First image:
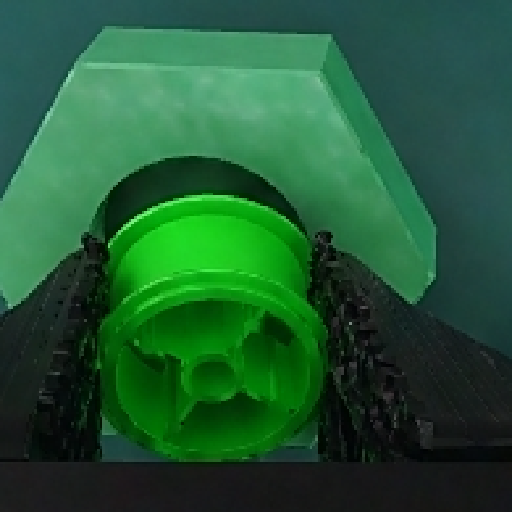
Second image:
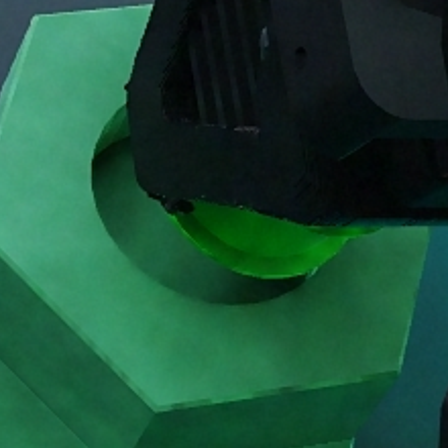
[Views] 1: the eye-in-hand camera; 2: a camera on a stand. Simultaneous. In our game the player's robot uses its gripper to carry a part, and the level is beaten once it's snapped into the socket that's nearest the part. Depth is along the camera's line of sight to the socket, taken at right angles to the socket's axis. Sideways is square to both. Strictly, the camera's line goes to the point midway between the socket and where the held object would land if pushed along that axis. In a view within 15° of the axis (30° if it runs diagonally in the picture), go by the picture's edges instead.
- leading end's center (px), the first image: (208, 286)
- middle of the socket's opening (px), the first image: (198, 266)
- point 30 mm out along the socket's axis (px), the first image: (164, 353)
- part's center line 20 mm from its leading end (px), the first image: (212, 370)
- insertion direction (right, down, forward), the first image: [0.14, -0.42, 0.90]
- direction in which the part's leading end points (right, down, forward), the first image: [-0.04, -0.60, 0.80]
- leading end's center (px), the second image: (247, 163)
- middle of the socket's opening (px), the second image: (215, 191)
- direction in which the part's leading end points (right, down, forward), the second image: [-0.51, 0.33, 0.80]
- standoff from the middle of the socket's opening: 7.3 mm
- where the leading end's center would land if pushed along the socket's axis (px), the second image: (232, 189)
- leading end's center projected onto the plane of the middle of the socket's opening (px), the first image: (215, 267)
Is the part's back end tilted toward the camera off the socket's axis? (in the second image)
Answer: yes
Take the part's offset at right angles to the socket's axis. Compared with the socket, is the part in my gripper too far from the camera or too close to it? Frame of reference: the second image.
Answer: It's too far from the camera.
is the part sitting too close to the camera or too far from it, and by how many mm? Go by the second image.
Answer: too far from the camera, 1.8 mm
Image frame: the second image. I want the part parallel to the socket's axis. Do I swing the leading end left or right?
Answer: right
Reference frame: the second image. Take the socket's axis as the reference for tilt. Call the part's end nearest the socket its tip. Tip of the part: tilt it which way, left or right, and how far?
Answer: 15° to the right
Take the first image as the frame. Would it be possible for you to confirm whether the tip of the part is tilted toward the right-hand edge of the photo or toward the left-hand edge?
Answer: It is tilted toward the left-hand edge.
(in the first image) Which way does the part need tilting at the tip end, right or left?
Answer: Right
